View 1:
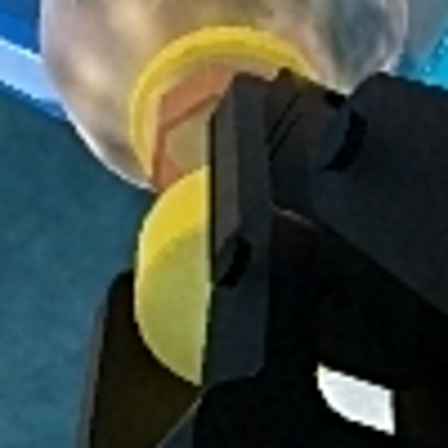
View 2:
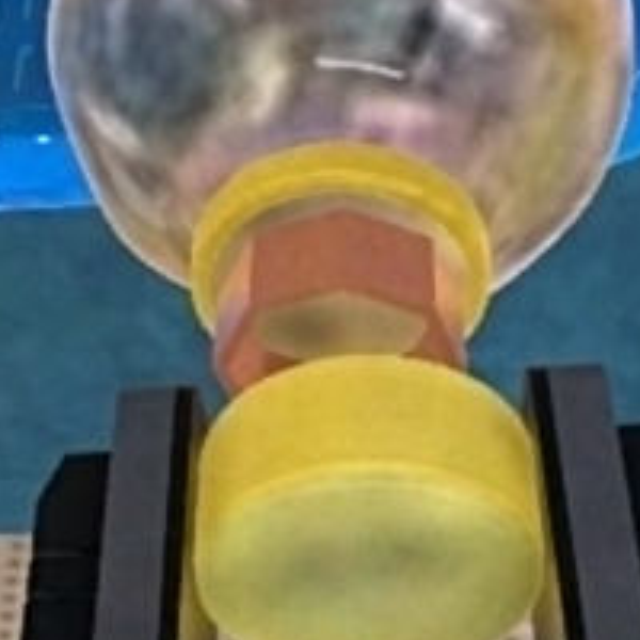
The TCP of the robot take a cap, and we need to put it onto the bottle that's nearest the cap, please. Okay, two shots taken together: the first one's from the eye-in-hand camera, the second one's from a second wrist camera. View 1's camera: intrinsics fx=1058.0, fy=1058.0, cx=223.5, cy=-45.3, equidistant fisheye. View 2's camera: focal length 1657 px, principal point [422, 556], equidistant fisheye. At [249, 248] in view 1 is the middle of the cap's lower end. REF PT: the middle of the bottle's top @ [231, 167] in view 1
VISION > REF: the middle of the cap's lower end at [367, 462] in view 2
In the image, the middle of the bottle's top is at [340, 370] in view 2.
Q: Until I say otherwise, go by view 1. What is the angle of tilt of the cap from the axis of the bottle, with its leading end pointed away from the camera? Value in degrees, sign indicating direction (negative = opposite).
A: 0
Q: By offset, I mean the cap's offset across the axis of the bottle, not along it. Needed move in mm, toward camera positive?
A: 4 mm
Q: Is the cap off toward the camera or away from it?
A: away
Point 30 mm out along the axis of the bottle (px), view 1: [240, 295]
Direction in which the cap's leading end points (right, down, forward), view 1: [-0.03, -0.34, 0.94]
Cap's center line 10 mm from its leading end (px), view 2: [369, 553]
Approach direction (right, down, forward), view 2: [-0.03, -0.80, 0.60]
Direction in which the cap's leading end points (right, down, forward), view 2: [-0.03, -0.80, 0.60]
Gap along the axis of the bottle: 15 mm
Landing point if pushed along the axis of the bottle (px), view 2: [366, 343]
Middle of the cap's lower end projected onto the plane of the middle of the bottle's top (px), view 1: [245, 190]
